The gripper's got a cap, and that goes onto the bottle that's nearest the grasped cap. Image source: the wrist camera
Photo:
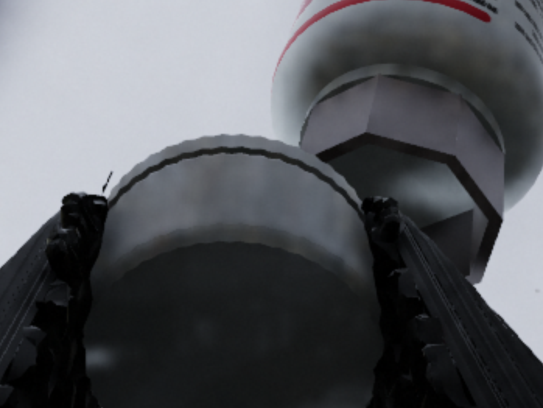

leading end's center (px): (233, 250)
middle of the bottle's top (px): (388, 223)
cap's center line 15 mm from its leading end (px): (231, 358)
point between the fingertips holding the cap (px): (233, 246)
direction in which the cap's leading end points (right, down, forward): [0.03, -0.40, 0.92]
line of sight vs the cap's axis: 40 deg
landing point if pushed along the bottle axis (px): (253, 197)
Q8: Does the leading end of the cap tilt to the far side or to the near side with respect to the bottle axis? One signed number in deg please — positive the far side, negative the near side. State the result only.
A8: +7
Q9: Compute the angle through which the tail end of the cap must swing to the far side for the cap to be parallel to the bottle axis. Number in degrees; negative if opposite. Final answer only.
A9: +7
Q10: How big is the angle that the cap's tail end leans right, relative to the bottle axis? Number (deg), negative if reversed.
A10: +13
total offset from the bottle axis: 15 mm
